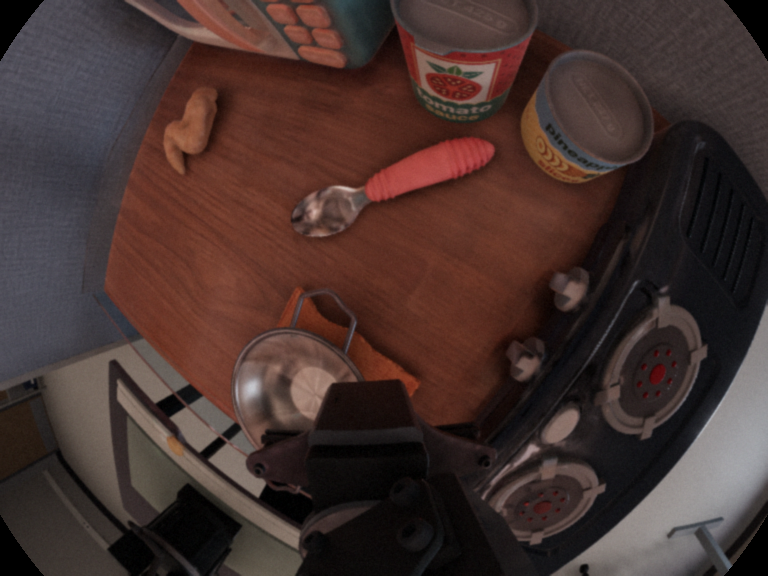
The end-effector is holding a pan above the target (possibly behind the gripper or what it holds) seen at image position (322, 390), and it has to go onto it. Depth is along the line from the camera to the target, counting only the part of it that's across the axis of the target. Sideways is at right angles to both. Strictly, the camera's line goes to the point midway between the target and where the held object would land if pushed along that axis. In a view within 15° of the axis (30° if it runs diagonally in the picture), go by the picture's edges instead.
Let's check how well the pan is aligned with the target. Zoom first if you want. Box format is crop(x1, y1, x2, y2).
crop(230, 240, 520, 530)
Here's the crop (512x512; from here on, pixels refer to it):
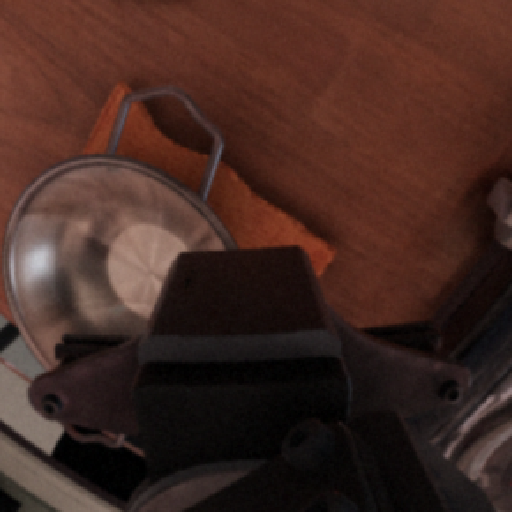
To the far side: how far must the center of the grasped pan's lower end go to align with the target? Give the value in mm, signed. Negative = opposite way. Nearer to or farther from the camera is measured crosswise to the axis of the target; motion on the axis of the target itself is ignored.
+0.2
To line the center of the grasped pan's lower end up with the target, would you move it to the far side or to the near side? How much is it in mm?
Far side, 0.2 mm
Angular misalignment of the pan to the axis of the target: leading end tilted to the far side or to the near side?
Far side
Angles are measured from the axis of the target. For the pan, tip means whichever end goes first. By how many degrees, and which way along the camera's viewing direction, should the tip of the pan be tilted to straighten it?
5° toward the camera
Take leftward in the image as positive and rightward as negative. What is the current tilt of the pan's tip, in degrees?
-7°
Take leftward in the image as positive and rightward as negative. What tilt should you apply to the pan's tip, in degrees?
7°
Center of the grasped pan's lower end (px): (152, 273)
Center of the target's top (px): (163, 265)
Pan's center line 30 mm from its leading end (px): (114, 299)
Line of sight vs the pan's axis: 32 deg
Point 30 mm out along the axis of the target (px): (133, 301)
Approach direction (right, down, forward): [0.19, -0.14, 0.97]
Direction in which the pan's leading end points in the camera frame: [0.23, 0.00, 0.97]
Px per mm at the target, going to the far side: 2.0
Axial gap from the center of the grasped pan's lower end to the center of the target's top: 9.2 mm
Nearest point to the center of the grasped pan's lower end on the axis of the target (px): (155, 275)
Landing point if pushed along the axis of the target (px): (160, 262)
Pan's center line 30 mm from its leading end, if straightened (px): (118, 311)
